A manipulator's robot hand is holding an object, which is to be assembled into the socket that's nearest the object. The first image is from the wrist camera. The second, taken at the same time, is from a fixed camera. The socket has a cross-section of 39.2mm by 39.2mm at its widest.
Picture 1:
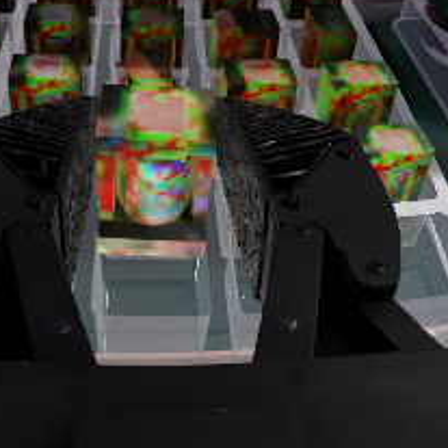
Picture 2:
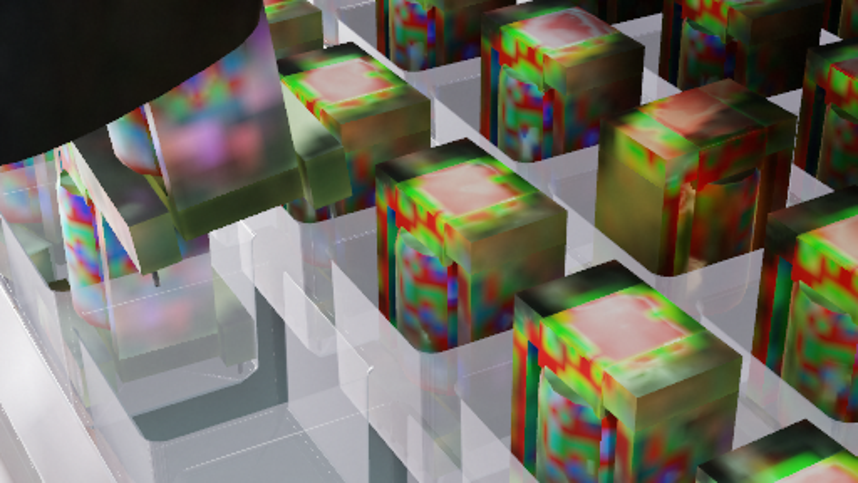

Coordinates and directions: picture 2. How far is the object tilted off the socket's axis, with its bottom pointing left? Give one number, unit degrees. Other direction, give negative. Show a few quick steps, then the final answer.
Bottom at (220,213)
20 mm back along its center line: (193,108)
If it were straight, that would be at (210,103)
The difference has a component of 17.1 px left
At about 6.48 px/mm, that's 17.1 / 6.48 = 2.6 mm
Its top leans asin(2.6 / 20) = 7° that way, so its bottom points right
Answer: -7
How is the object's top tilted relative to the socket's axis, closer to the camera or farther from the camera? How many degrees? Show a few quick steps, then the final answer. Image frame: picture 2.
If it were straight, the object would be seen about 60° from end-on
It's seen about 57° from end-on
Its top leans 60 - 57 = 3° closer to the camera, so its bottom points farther from the camera
Answer: 3° closer
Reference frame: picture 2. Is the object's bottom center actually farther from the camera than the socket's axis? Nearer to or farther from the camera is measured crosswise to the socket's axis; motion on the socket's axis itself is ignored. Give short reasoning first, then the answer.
Picture 2: bottom at (220,213), socket at (219,343)
Picture 1: bottom at (152,218), socket at (151,269)
Let g be the gap along the axis, d the offset away from picture 2's camera, and s the offset to the right in picture 2
s ≈ 1.9 mm
In picture 2 it looks 21.0 mm out along the axis: 0.82 g + 0.57 d = 21.0
In picture 1 it looks -0.5 mm across the axis (right is positive): -0.95 d + 0.3 s = -0.5
Solving: g = 24.8 mm, d = 1.1 mm
Answer: Yes
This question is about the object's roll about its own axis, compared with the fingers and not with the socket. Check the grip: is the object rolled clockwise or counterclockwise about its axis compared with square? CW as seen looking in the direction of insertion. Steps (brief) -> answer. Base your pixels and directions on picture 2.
Across its bottom, its midline runs from (130,247) to (306,181)
Square in the fingers, that would run from (131,249) to (305,179)
So it's rolled about 2° clockwise
Answer: Clockwise
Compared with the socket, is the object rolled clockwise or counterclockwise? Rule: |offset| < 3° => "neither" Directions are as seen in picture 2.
neither
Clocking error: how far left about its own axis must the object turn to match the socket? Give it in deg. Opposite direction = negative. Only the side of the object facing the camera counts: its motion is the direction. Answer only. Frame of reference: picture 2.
-2
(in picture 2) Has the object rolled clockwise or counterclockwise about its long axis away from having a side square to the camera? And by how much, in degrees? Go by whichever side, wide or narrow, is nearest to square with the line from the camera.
13° counterclockwise
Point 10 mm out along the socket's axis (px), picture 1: (152,251)
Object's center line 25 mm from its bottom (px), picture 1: (154,172)
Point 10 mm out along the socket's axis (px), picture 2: (215,294)
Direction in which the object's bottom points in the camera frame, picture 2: [0.13, 0.81, 0.57]
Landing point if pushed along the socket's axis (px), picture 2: (230,339)
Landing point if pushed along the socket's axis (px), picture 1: (150,264)
